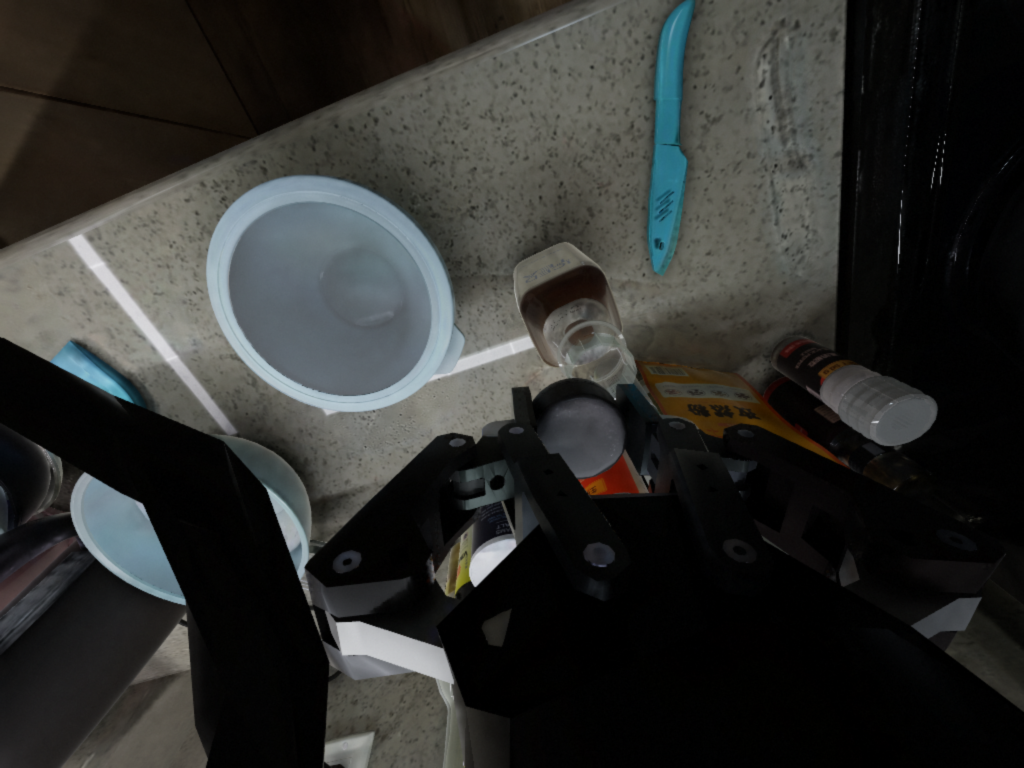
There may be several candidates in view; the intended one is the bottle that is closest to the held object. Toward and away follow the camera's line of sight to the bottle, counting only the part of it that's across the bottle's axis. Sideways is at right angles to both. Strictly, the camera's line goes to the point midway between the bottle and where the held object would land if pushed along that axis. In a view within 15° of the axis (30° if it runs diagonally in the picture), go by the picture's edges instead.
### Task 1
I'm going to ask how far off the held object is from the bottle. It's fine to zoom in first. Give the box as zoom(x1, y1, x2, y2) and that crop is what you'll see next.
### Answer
zoom(420, 270, 690, 540)
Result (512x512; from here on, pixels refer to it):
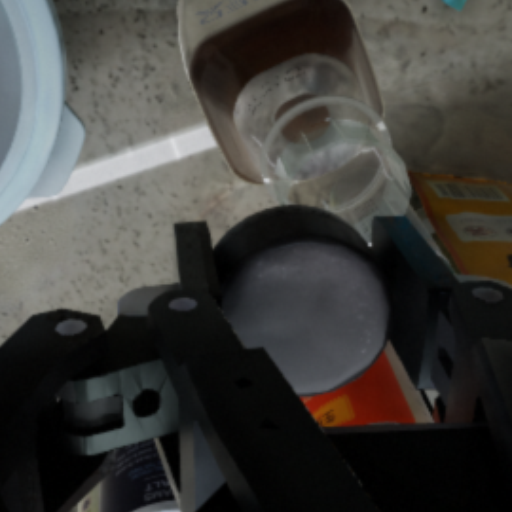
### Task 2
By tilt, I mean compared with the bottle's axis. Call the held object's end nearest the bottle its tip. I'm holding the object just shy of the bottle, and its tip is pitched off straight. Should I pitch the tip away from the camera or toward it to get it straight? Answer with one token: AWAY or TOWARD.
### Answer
TOWARD
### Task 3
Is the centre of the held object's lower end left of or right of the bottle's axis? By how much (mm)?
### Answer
21 mm left
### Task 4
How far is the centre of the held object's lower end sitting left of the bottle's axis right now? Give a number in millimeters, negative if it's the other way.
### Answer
+21
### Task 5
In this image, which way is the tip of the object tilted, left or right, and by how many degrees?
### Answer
Left, 2 degrees
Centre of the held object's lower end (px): (288, 284)
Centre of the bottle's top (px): (346, 199)
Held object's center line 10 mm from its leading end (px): (296, 305)
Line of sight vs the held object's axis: 28°
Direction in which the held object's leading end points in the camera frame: [-0.03, -0.35, 0.94]
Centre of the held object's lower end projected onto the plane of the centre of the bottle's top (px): (269, 222)
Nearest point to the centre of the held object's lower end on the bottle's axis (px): (378, 258)
